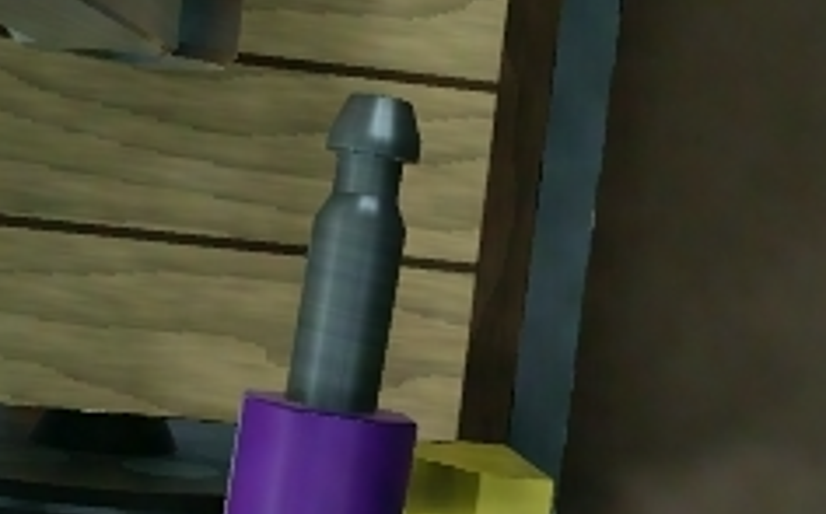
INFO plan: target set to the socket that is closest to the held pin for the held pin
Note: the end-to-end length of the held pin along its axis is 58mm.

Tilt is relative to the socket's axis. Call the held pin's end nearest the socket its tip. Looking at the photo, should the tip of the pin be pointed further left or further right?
It should be pointed further left.
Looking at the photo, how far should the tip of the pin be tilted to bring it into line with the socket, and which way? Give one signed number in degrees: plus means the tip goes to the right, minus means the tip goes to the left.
-3°
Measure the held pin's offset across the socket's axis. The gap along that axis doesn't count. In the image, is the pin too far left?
No
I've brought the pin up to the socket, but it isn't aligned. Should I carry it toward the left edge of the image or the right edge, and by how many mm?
The left edge, 16.7 mm
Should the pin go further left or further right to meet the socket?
left
